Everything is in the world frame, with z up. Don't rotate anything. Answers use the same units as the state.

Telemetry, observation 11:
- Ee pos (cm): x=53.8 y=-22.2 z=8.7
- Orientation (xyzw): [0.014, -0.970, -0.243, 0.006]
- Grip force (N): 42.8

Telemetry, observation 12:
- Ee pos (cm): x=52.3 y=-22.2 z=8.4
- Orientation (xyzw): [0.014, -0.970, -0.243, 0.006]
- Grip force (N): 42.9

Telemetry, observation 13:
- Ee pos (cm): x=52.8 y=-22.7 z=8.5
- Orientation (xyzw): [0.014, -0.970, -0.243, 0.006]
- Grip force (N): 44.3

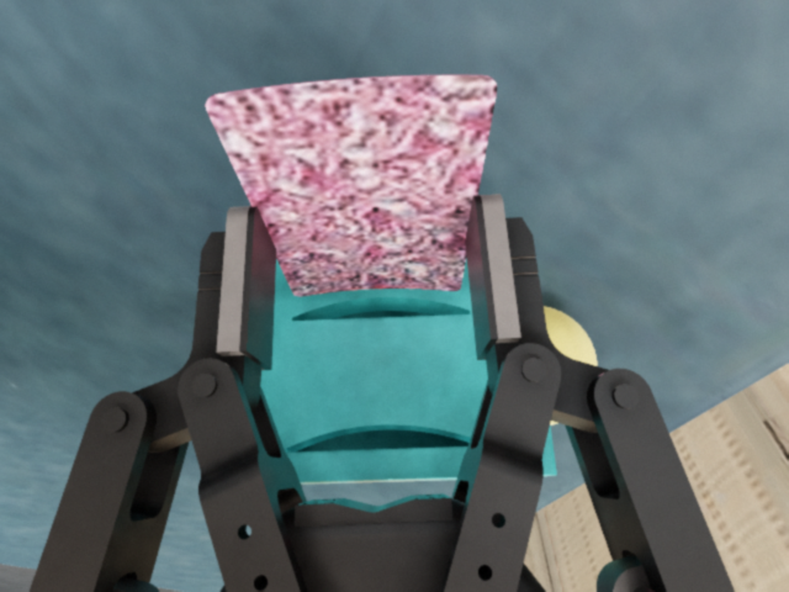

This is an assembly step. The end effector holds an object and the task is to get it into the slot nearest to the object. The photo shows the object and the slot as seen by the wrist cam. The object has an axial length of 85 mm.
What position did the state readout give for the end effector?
x=52.8 y=-22.7 z=8.5
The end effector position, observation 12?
x=52.3 y=-22.2 z=8.4
